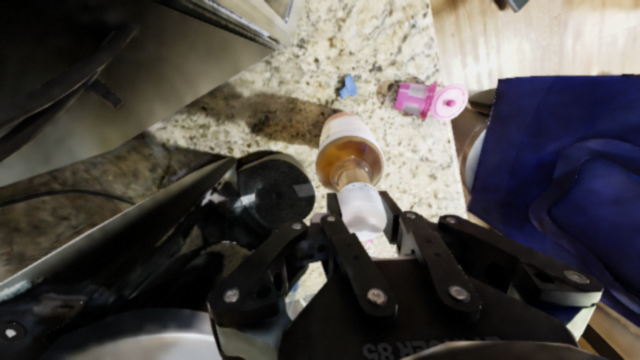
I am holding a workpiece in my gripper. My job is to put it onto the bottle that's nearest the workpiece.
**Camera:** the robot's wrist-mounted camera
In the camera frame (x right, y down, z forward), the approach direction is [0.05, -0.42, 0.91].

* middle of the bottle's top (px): [356, 195]
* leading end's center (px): [357, 200]
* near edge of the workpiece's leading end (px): [354, 182]
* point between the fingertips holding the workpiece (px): [355, 203]
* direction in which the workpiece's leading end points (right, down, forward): [0.03, -0.49, 0.87]
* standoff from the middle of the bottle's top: 7.4 mm
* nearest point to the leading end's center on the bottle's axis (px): [357, 200]
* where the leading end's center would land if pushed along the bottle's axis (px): [357, 195]
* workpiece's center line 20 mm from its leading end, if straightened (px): [361, 216]
